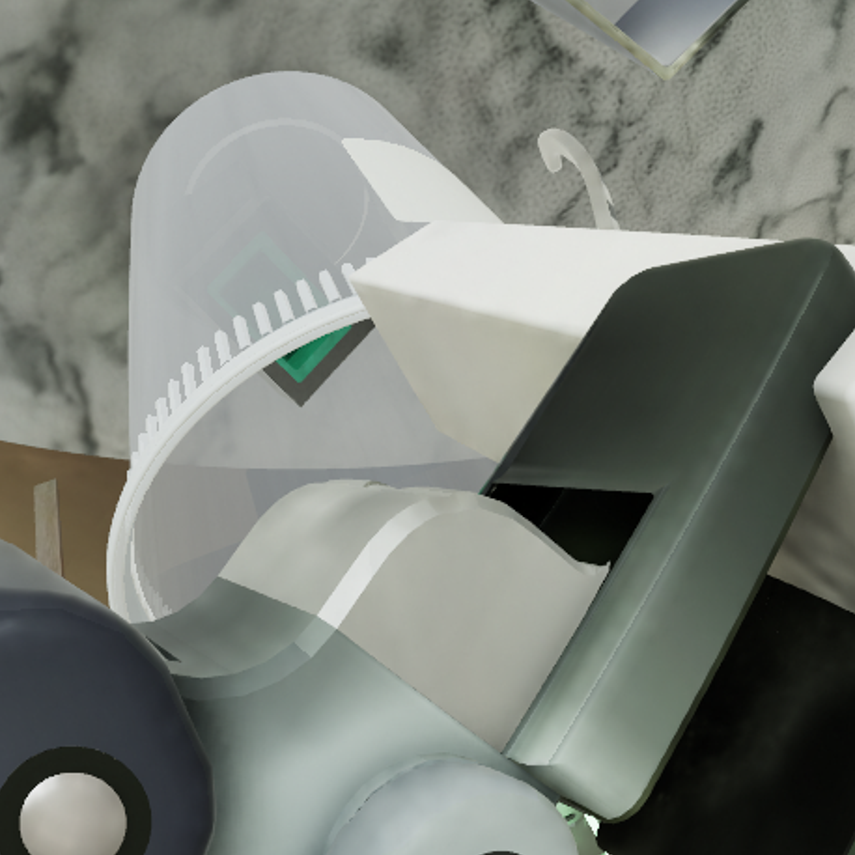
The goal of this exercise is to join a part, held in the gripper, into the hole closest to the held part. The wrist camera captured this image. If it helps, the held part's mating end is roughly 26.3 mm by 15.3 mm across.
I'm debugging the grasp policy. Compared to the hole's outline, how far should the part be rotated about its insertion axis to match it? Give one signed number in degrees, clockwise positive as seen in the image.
-13°
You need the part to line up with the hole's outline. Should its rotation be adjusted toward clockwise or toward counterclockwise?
It should be adjusted toward counterclockwise.
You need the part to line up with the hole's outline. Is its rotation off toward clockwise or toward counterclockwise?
It's off toward clockwise.
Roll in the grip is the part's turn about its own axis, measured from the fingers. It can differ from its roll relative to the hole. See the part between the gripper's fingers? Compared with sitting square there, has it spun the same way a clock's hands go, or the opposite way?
It has spun the same way as a clock's hands, by 14°.
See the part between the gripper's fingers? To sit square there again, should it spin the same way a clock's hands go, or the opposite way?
It should spin the opposite way to a clock's hands, by 14°.
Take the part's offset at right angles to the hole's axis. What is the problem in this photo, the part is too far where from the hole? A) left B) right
A
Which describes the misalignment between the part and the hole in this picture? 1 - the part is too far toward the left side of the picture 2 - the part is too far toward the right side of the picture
1
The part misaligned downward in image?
No
